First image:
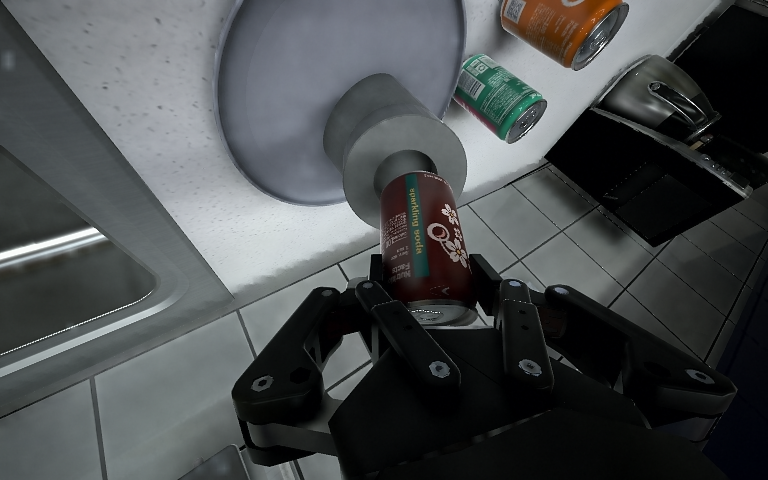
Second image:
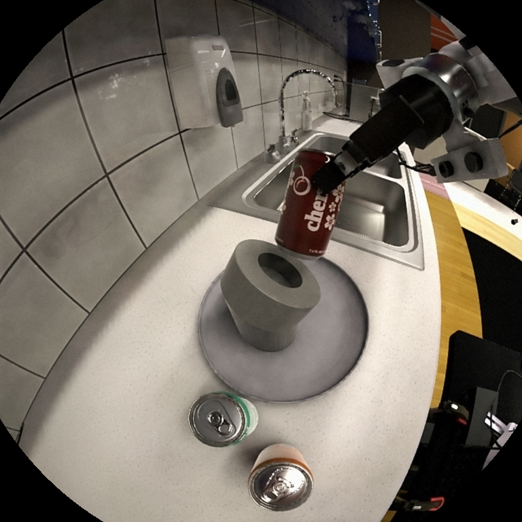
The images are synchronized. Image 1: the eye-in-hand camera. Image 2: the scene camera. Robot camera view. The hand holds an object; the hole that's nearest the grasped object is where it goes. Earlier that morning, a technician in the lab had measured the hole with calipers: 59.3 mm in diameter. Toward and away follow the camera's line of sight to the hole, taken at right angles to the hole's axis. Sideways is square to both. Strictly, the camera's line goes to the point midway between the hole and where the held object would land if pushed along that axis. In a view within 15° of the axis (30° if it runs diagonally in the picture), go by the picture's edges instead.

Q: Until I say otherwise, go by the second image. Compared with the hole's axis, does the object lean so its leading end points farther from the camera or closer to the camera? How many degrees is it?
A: 5° closer
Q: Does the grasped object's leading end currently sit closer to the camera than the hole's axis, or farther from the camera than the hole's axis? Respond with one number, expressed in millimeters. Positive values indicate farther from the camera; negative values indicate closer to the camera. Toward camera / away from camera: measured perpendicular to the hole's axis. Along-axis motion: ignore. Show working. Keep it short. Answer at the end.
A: The second image: leading end at [297, 252], hole at [280, 269]
The first image: leading end at [415, 192], hole at [405, 182]
Let g be the gap along the axis, d the offset away from the second image's camera, and s the offset to the right in the second image
s ≈ 4.8 mm
In the second image it looks 25.8 mm out along the axis: 0.89 g + 0.46 d - 0.01 s = 25.8
In the first image it looks 3.6 mm across the axis (right is positive): -0.9 d + 0.43 s = 3.6
Solving: g = 29.9 mm, d = -1.7 mm
Final answer: -1.7
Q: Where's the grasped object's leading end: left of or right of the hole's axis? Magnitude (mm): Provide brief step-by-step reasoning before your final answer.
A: Leading end at [297, 252], hole at [280, 269]
Gap along the axis ≈ 30.0 mm
Pushed straight in, it lands at [283, 272]
Its miss has a component of 4.1 px right
Scale that way ≈ 0.87 px/mm
Offset = 4.1 / 0.87 = 4.7 mm
Final answer: 4.7 mm right
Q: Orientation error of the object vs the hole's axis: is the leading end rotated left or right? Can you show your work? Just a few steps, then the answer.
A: Leading end at [297, 252]
50 mm back along its center line: [310, 207]
If it were straight, that would be at [323, 213]
The difference has a component of 14.6 px left
At about 0.99 px/mm, that's 14.6 / 0.99 = 14.7 mm
Its rear end leans asin(14.7 / 50) = 17° that way, so its leading end points right
Final answer: right
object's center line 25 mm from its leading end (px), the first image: [417, 216]
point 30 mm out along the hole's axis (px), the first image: [412, 198]
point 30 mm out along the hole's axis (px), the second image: [294, 249]
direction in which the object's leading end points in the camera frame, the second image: [-0.23, 0.91, 0.35]
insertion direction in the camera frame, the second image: [-0.46, 0.75, 0.48]
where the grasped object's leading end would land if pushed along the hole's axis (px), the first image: [408, 177]
